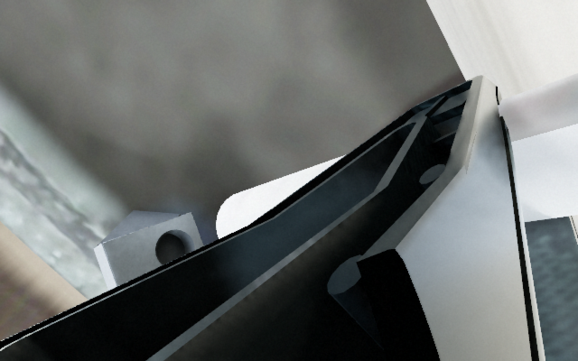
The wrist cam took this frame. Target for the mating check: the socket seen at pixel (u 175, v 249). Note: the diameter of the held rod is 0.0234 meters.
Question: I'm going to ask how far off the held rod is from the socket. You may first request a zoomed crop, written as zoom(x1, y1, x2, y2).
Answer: zoom(70, 51, 380, 361)
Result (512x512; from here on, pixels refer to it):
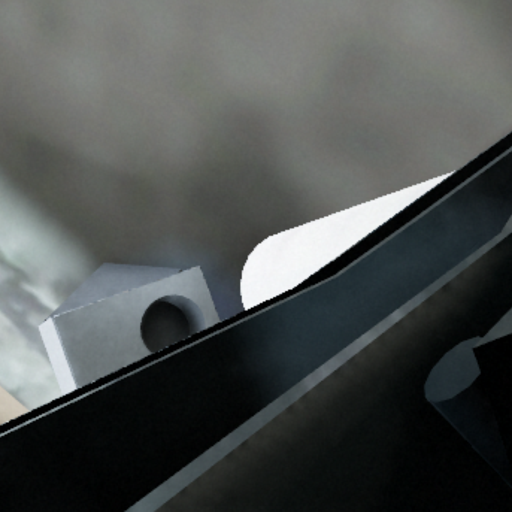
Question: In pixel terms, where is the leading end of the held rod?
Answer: (294, 288)
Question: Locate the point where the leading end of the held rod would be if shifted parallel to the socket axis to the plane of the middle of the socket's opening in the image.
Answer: (129, 339)
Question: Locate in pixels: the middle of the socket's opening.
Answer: (173, 327)
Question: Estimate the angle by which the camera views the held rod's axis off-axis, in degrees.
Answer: 23.6 deg
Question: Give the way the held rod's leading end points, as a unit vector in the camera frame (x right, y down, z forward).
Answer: [-0.48, 0.19, 0.86]
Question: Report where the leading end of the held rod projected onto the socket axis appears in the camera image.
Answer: (363, 269)
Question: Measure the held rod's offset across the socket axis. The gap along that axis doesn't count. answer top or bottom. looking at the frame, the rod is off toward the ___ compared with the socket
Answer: bottom
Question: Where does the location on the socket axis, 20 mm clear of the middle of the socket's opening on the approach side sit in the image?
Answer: (188, 322)
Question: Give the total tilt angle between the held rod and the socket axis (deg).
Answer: 3.6 deg
